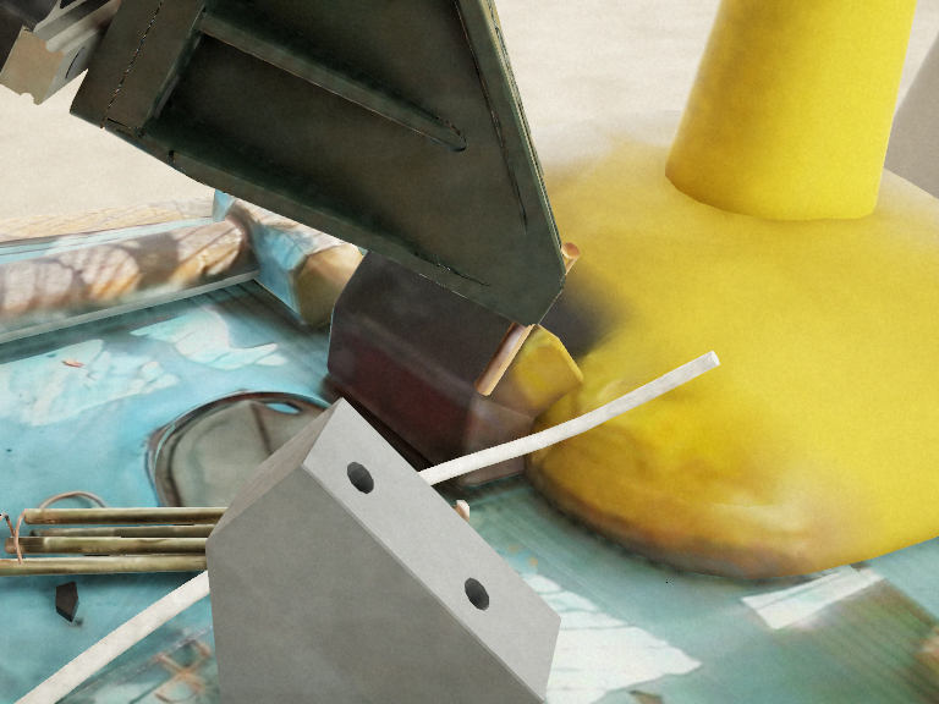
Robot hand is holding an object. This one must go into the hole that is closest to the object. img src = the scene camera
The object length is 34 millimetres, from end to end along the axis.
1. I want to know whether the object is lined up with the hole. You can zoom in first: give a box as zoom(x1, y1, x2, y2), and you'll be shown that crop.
zoom(330, 260, 630, 560)
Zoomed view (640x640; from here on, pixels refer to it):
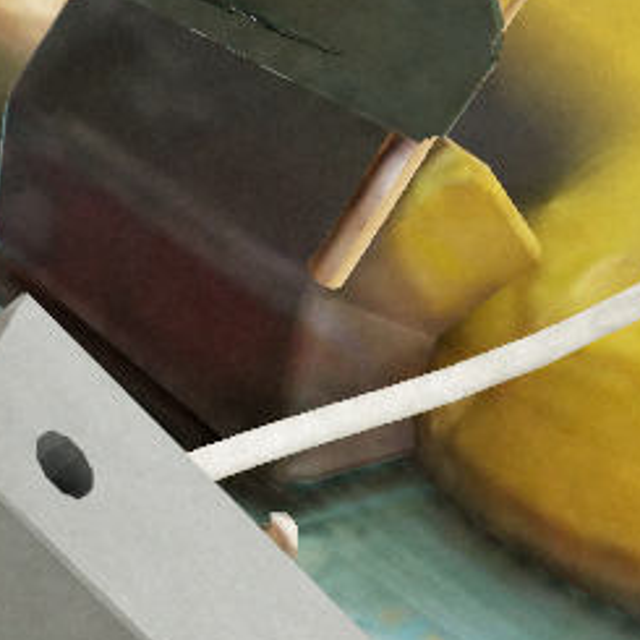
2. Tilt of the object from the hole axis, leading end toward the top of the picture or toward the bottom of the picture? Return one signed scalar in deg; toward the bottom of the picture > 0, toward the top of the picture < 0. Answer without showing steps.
17
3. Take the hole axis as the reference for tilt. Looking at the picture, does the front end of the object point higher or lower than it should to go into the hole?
lower
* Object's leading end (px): [323, 276]
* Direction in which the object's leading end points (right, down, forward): [-0.48, 0.77, 0.41]
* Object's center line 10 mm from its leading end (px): [379, 188]
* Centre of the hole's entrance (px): [64, 464]
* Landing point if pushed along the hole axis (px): [104, 448]
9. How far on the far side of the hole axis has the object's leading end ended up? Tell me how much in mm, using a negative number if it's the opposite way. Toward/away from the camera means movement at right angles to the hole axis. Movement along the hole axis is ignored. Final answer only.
7.3
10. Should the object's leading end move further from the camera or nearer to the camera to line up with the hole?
Nearer
